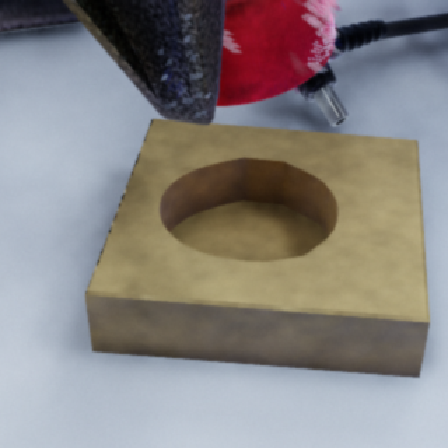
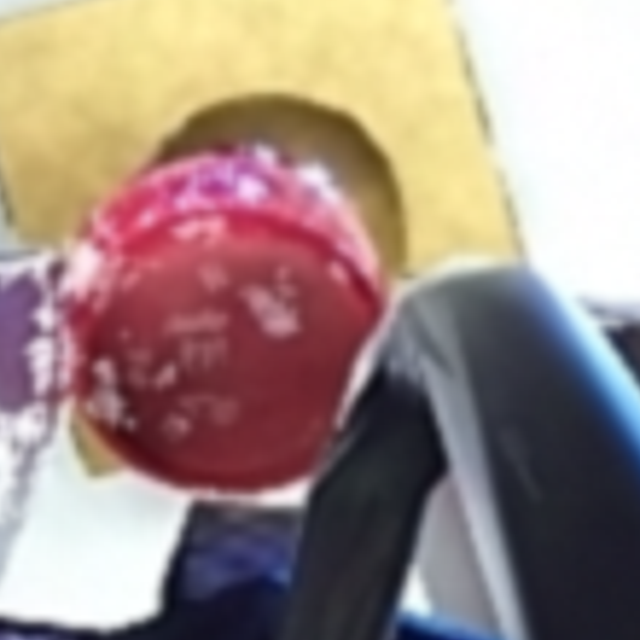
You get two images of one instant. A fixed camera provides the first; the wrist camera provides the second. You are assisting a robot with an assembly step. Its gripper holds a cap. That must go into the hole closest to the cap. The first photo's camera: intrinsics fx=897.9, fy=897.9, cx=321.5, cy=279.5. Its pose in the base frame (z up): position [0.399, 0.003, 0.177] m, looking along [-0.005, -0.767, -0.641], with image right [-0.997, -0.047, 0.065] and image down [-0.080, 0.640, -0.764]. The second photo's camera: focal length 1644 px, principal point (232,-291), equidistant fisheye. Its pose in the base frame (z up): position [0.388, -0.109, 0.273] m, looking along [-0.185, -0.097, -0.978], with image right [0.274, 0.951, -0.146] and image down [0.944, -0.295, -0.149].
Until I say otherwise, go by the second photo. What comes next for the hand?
Swing the cap's back end 8.2° to the left and 10.9° toward the top of the picture, pivoting on its leading end. Then slide it straight in.
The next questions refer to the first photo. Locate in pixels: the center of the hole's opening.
(251,206)
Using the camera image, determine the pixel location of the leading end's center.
(254,59)
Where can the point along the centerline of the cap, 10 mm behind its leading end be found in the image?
(241,8)
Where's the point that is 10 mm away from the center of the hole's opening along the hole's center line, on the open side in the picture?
(252,164)
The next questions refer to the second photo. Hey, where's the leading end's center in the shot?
(223,283)
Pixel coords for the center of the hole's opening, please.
(266,232)
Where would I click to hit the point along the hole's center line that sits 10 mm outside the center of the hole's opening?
(255,246)
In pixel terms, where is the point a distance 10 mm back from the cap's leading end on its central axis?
(222,321)
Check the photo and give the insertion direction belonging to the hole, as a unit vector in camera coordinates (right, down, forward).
[0.15, 0.15, 0.98]
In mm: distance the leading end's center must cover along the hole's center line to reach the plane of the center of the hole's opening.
31.6 mm
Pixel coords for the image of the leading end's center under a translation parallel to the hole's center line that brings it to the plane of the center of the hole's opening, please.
(262,234)
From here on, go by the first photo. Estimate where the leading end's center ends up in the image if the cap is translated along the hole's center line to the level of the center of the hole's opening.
(251,205)
